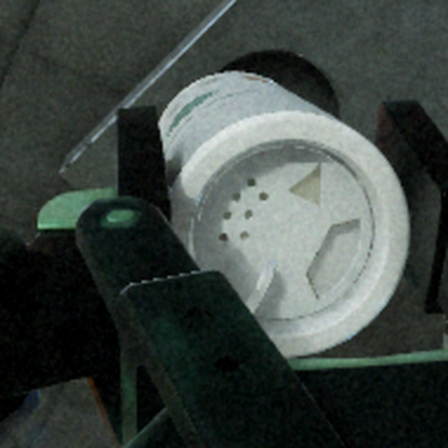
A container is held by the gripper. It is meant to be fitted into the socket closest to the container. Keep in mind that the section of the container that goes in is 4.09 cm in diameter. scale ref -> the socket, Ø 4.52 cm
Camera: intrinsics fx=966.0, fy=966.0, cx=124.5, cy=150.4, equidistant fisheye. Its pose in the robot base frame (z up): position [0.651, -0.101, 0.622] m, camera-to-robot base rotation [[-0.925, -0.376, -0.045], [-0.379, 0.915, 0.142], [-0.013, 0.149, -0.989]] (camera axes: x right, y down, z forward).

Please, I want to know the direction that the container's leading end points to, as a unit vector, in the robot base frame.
[0.01, -0.02, -1.00]
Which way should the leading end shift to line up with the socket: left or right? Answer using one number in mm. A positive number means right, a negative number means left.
14
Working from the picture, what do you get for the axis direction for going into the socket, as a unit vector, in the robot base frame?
[0.00, 0.00, -1.00]
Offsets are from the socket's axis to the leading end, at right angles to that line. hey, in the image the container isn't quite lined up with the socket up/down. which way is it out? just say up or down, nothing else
down
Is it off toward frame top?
No
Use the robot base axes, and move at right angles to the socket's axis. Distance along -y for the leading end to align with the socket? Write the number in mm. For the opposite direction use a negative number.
7
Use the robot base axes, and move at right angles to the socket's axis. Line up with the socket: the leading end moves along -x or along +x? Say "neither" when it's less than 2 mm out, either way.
-x
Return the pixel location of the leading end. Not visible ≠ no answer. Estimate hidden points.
(234, 153)
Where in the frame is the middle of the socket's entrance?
(272, 129)
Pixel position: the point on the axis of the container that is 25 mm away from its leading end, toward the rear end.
(245, 171)
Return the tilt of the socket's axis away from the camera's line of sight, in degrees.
11
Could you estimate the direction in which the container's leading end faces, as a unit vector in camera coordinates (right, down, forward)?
[0.01, -0.17, 0.99]
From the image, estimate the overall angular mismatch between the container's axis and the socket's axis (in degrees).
1
